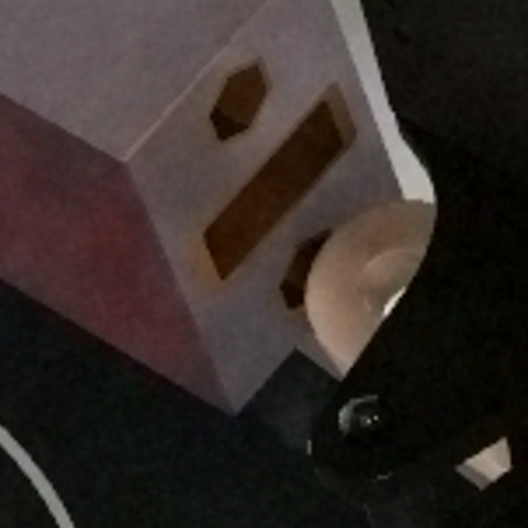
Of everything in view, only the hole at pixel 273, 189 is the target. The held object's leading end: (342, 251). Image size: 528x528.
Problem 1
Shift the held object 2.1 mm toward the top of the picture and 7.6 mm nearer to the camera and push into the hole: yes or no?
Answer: No. Swing the held object's back end 7° toward the top of the picture and 2° further from the camera, pivoting on its leading end. Turn it 8° clockwise, as seen from its back end. Then make that move, and guide it straight in.
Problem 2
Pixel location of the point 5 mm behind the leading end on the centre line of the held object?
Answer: (374, 275)
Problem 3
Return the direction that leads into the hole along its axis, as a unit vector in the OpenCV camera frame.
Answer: [-0.71, -0.38, 0.59]
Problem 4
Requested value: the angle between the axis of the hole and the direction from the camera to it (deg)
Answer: 58°
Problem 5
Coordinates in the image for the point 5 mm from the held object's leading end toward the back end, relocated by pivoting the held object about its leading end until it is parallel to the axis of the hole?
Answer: (378, 271)
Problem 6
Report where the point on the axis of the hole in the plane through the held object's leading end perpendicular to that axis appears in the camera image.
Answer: (318, 215)
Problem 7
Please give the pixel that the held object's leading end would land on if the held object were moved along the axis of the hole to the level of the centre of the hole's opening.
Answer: (297, 225)
